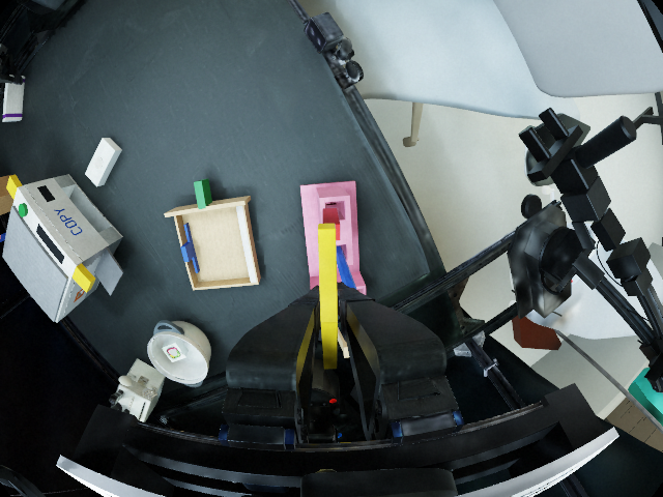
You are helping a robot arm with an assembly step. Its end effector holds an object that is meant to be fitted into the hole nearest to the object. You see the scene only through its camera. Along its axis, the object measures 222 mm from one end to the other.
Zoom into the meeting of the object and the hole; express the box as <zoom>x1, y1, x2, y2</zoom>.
<zoom>270, 160, 380, 270</zoom>
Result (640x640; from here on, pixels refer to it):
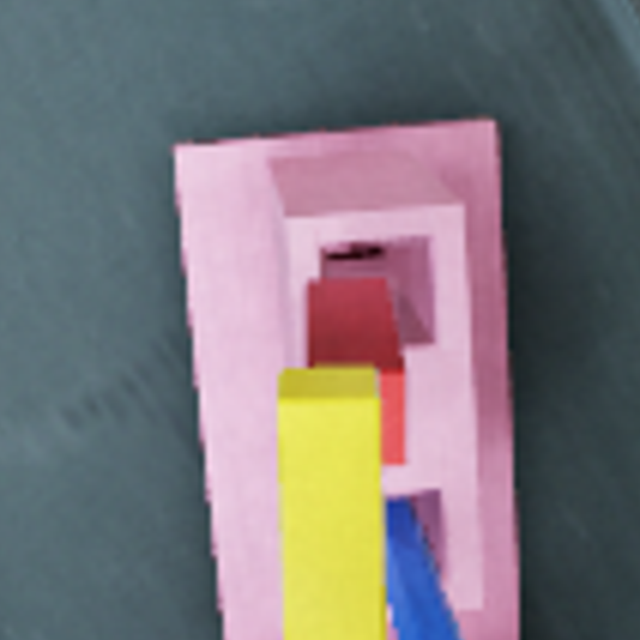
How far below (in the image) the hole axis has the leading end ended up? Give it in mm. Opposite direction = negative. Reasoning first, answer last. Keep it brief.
Leading end at (346, 318), hole at (381, 297)
Gap along the axis ≈ 15.1 mm
Pushed straight in, it lands at (339, 300)
Its miss has a component of 2.0 px down in the image
Scale that way ≈ 5.09 px/mm
Offset = 2.0 / 5.09 = 0.4 mm
=> 0.4
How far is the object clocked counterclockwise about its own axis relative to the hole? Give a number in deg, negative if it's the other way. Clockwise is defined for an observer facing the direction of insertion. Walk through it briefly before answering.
Across its leading end, its midline runs from (305, 319) to (387, 317)
Matched to the hole, that would run from (305, 321) to (387, 315)
So it's rolled about 3° clockwise
=> -3
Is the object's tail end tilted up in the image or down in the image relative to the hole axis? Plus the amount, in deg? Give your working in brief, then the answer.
Leading end at (346, 318)
50 mm back along its center line: (354, 400)
If it were straight, that would be at (375, 392)
The difference has a component of 8.0 px down in the image
At about 6.28 px/mm, that's 8.0 / 6.28 = 1.3 mm
Its tail end leans asin(1.3 / 50) = 1° that way, so its leading end points up in the image
=> down, 1°
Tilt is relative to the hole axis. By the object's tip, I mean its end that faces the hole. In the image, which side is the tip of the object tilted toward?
Right
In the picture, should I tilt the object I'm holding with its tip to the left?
Yes
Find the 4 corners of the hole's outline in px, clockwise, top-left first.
(319, 246), (434, 237), (440, 347), (328, 358)
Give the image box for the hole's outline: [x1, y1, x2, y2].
[319, 237, 440, 358]
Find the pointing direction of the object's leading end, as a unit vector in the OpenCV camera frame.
[-0.03, -0.37, 0.93]
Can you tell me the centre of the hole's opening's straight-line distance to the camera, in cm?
31.3 cm
